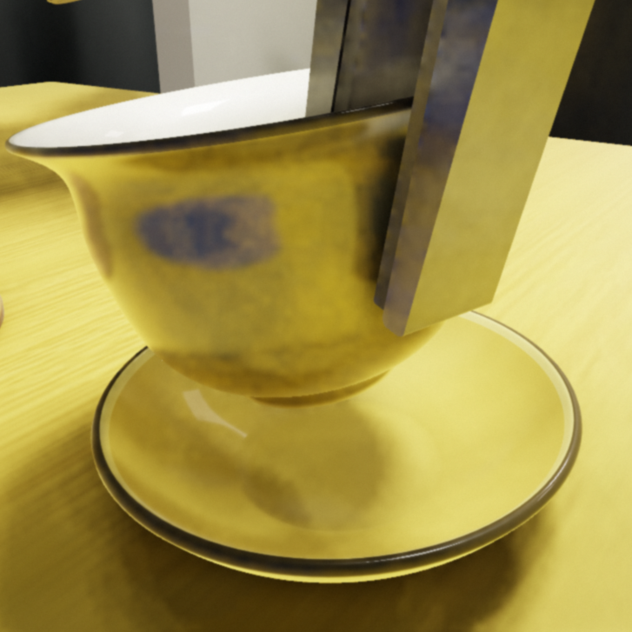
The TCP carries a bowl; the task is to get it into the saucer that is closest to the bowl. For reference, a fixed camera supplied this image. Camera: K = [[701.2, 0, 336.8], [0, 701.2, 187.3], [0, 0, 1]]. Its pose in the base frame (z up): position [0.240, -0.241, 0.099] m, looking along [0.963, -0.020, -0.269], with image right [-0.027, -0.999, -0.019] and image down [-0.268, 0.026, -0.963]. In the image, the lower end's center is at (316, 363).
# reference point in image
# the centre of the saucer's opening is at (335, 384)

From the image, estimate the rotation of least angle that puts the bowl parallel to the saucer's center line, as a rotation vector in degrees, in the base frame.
[7, -2, 0]
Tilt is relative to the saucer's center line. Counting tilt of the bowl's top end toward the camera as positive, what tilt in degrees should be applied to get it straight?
2°
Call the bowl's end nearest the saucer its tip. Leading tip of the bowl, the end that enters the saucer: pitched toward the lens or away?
Toward the lens
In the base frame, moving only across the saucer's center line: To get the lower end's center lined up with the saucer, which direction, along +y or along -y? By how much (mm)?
3.7 mm -y
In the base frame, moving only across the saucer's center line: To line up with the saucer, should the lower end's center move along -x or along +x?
-x
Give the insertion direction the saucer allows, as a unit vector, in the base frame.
[0.00, 0.00, -1.00]
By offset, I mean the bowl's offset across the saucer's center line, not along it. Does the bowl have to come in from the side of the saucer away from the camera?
Yes
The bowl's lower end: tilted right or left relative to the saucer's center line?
right
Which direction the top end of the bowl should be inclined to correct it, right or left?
It should be inclined to the right.
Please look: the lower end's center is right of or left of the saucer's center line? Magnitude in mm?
3.7 mm left
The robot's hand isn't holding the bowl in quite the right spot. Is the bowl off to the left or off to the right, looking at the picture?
It's off to the left.
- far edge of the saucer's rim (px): (330, 292)
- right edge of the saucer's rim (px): (556, 376)
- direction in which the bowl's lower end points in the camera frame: [0.15, 0.96, 0.23]
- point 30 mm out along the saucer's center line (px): (332, 245)
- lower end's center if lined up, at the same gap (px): (335, 365)
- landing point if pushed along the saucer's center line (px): (317, 382)
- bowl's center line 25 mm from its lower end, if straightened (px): (313, 247)
